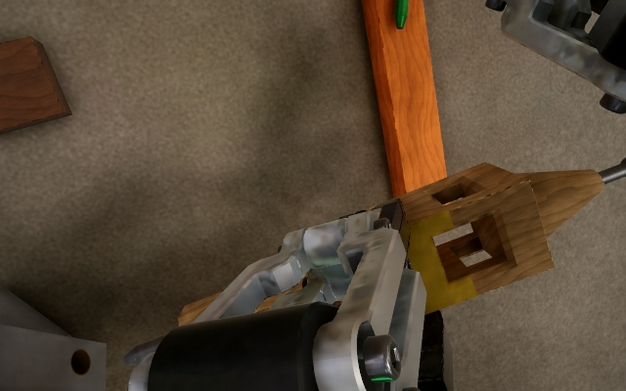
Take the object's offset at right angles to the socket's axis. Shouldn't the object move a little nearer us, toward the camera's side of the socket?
No
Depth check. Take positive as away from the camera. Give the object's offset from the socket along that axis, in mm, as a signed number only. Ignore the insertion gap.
-3.5
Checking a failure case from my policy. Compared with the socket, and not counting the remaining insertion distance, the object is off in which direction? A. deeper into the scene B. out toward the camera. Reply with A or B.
B
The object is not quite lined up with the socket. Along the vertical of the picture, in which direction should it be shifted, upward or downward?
Upward
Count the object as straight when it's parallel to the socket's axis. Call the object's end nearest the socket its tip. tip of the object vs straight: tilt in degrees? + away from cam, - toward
-3.1°
